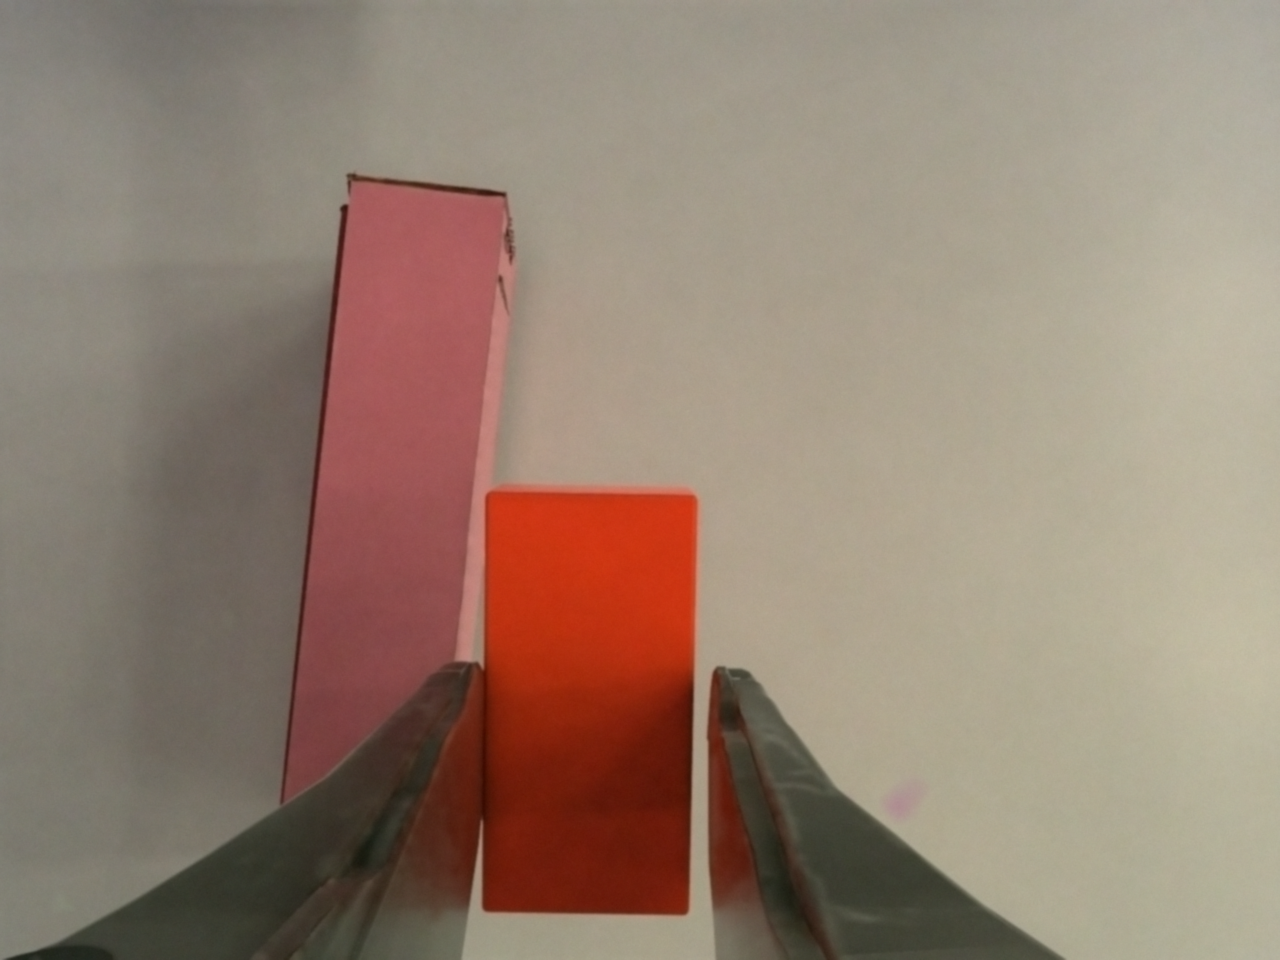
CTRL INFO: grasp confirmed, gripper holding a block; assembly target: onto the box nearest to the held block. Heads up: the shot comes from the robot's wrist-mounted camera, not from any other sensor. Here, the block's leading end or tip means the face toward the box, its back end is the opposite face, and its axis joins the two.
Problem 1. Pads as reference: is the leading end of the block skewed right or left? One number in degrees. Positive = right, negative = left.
0

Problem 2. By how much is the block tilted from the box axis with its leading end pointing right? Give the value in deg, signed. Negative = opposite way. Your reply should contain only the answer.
1

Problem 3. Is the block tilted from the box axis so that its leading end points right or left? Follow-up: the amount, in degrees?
Right, 1°

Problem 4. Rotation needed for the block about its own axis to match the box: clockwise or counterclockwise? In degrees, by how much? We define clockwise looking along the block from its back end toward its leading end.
Clockwise, 5°

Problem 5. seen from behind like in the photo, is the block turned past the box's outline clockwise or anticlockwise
anticlockwise

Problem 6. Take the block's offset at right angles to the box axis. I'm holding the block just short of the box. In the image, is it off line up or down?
down

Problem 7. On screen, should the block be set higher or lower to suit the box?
higher

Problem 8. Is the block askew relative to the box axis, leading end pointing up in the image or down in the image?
Up

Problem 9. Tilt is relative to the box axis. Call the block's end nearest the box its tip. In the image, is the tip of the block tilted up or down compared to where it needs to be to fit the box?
up

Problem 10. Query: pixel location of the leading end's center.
(592,680)

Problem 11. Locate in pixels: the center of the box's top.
(382,579)

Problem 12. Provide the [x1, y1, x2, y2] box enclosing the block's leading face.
[494, 483, 693, 873]

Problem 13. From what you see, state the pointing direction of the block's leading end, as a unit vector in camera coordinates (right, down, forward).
[0.00, -0.07, 1.00]

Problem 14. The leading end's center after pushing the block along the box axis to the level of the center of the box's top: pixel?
(599,641)

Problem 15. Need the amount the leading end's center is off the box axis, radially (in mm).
35.2 mm
